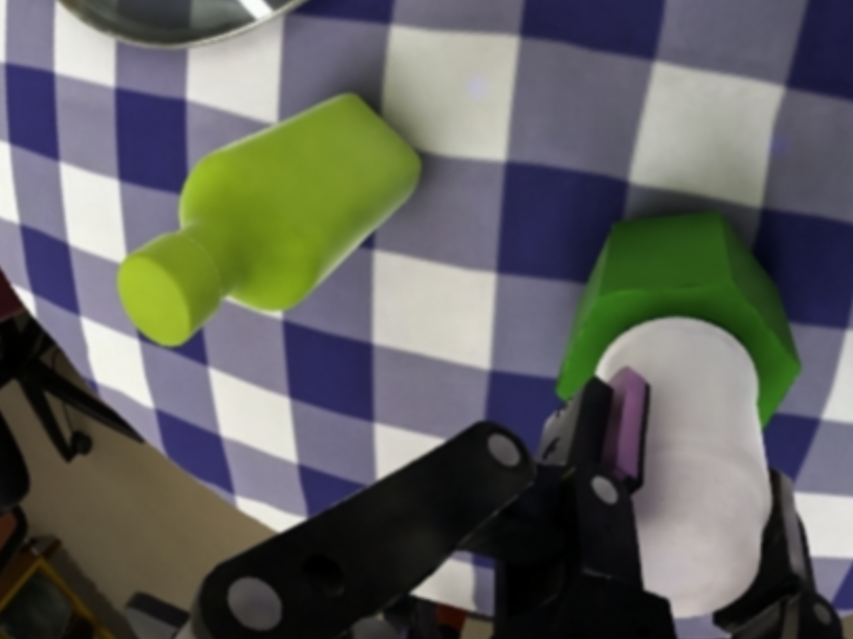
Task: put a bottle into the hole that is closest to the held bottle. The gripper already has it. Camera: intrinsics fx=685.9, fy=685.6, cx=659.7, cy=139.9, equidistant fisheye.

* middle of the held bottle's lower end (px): (675, 389)
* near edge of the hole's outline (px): (676, 313)
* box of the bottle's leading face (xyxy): [594, 316, 757, 454]
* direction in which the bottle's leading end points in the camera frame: [0.01, -0.18, 0.98]
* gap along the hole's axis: 6.1 mm
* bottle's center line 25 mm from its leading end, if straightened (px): (675, 447)
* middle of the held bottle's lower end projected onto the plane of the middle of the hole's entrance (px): (675, 377)
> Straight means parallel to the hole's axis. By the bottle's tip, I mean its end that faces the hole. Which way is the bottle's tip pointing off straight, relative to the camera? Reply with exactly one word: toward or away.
away
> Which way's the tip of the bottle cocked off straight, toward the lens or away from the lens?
Away
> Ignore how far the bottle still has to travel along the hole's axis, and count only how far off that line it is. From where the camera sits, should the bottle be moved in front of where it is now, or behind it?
behind
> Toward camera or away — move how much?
2.1 mm away from the camera.
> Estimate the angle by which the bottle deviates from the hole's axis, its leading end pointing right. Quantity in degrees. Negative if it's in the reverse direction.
0
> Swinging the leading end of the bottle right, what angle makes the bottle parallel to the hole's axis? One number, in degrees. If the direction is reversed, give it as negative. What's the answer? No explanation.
0
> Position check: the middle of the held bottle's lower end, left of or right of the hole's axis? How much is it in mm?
0.4 mm left
